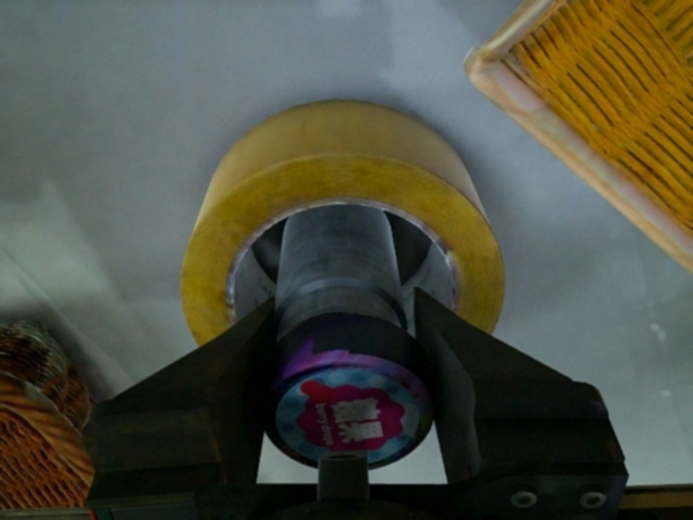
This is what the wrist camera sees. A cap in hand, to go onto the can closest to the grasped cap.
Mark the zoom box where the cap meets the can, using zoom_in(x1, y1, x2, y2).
zoom_in(230, 210, 510, 490)
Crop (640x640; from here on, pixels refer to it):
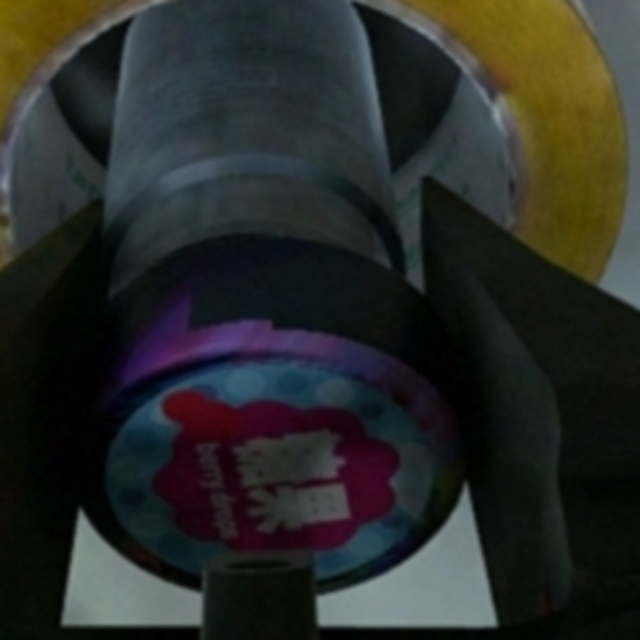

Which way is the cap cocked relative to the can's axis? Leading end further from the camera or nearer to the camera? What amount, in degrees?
2° nearer

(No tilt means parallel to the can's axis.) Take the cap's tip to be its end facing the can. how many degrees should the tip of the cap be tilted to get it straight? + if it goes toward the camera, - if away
-2°

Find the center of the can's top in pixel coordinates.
[252, 351]

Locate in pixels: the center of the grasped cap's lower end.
[267, 378]

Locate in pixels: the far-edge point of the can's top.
[256, 457]

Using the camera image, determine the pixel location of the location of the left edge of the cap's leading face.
[80, 382]

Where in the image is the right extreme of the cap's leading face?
[455, 374]

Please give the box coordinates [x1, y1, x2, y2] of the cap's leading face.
[80, 234, 455, 503]

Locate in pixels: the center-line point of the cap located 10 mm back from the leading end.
[268, 436]

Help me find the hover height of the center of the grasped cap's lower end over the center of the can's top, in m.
0.0054

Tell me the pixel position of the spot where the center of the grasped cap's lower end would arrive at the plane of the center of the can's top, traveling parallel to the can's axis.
[266, 350]

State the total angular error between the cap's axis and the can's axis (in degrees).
2
